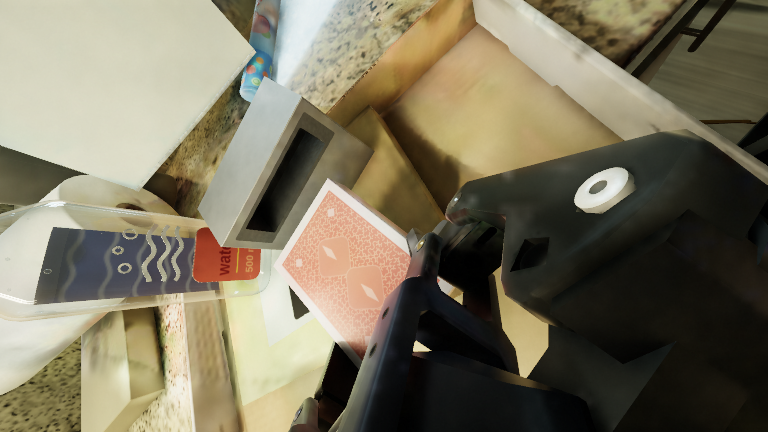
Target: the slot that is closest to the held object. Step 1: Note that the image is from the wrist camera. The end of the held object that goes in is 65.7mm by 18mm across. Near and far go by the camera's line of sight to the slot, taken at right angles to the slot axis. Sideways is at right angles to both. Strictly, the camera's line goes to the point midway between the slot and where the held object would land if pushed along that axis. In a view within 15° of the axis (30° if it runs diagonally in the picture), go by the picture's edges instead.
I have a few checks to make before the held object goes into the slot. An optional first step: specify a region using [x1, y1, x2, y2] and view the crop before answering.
[170, 20, 430, 280]
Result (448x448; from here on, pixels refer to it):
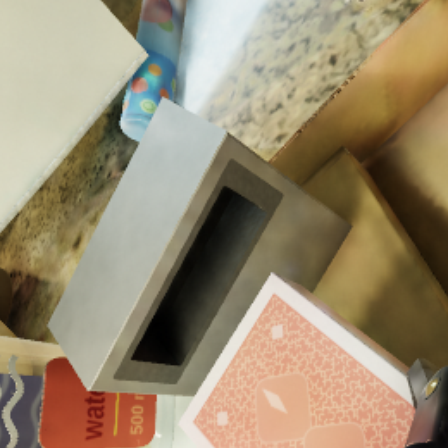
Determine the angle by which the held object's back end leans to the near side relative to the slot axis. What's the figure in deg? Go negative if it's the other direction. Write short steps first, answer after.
Leading end at (239, 352)
50 mm back along its center line: (331, 440)
If it were straight, that would be at (326, 438)
The difference has a component of 4.9 px to the far side
At about 1.34 px/mm, that's 4.9 / 1.34 = 3.7 mm
Its back end leans asin(3.7 / 50) = 4° that way, so its leading end points to the near side
Final answer: -4
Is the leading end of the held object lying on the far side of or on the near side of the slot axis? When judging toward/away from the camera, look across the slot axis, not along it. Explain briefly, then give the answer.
Leading end at (239, 352), slot at (200, 283)
Gap along the axis ≈ 18.1 mm
Pushed straight in, it lands at (215, 327)
Its miss has a component of 42.1 px to the far side
Scale that way ≈ 2.09 px/mm
Offset = 42.1 / 2.09 = 20.1 mm
Final answer: Far side
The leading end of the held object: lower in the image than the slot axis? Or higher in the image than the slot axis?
Lower
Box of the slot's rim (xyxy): [128, 184, 268, 366]
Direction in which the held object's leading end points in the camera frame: [-0.72, -0.55, 0.43]
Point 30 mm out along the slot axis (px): (246, 326)
